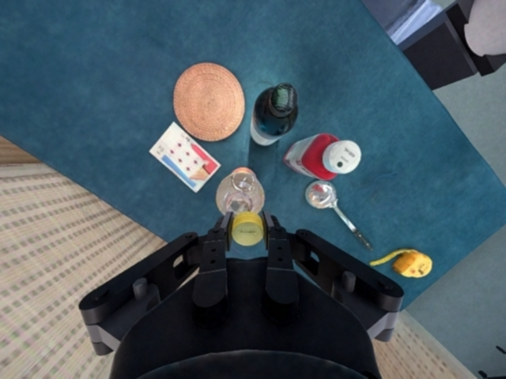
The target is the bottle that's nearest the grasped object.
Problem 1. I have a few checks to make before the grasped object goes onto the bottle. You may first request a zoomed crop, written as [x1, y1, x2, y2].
[200, 170, 300, 270]
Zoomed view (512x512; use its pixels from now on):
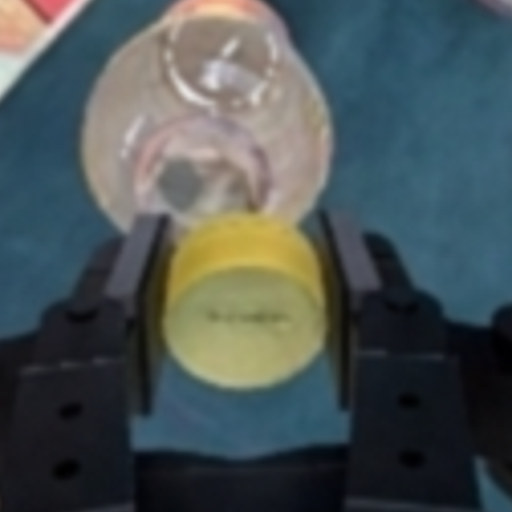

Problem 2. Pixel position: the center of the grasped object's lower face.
(245, 272)

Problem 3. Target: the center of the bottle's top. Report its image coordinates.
(197, 204)

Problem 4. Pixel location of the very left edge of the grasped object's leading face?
(170, 269)

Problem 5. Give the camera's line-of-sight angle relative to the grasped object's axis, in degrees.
38

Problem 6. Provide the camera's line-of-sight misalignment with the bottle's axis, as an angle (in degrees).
20

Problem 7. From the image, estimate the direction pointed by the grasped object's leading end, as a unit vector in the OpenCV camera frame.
[-0.04, -0.43, 0.90]

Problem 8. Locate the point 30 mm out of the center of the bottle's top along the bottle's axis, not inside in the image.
(187, 264)

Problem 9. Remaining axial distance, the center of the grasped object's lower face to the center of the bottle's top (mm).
5.3 mm

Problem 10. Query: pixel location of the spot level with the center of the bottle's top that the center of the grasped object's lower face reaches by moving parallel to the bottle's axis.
(244, 262)

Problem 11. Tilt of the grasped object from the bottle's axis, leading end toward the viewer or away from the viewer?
toward

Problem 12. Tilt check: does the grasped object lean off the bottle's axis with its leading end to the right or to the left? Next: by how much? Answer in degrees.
1° left

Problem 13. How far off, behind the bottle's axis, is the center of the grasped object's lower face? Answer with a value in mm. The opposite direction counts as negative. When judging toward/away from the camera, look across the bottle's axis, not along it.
12.2
